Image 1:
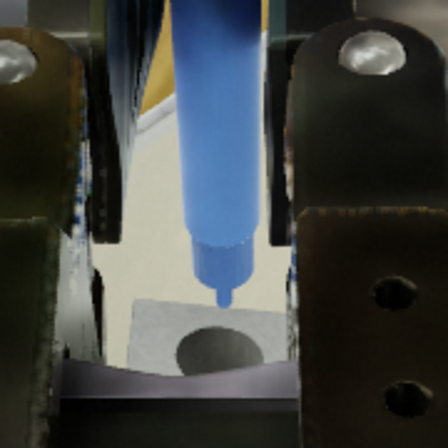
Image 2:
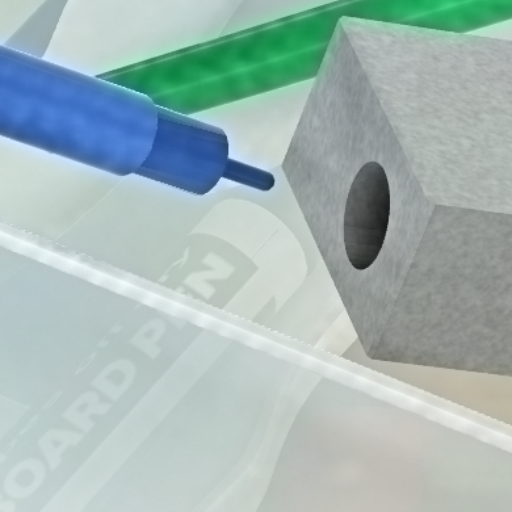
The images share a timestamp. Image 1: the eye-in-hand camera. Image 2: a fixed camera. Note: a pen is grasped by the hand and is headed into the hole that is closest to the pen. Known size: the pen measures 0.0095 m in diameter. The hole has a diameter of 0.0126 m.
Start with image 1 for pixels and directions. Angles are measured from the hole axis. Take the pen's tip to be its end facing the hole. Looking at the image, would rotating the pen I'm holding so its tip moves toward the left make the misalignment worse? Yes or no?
No
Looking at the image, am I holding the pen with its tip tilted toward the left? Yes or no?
No
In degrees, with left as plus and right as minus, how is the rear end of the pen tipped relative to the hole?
+5°
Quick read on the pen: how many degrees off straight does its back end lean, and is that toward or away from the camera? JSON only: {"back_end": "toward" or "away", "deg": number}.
{"back_end": "toward", "deg": 15}
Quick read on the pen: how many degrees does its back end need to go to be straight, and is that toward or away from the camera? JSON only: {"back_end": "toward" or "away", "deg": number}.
{"back_end": "away", "deg": 15}
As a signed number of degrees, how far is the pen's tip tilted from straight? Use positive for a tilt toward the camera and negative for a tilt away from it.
-15°
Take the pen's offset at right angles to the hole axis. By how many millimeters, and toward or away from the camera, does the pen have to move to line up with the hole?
3 mm away from the camera.
